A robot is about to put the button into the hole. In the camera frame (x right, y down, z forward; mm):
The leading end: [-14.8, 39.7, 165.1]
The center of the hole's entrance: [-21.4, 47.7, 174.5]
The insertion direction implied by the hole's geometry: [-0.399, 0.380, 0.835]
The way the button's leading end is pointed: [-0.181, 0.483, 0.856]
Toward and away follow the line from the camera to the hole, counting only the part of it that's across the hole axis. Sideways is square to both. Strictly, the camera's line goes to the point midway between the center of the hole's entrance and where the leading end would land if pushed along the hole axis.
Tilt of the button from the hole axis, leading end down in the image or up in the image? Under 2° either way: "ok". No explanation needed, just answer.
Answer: Down
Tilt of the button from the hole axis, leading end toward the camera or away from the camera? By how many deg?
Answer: Away, 9°
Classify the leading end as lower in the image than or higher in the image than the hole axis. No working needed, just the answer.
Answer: Higher
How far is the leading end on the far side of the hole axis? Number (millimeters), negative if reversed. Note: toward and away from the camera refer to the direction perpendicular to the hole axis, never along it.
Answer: 2.8
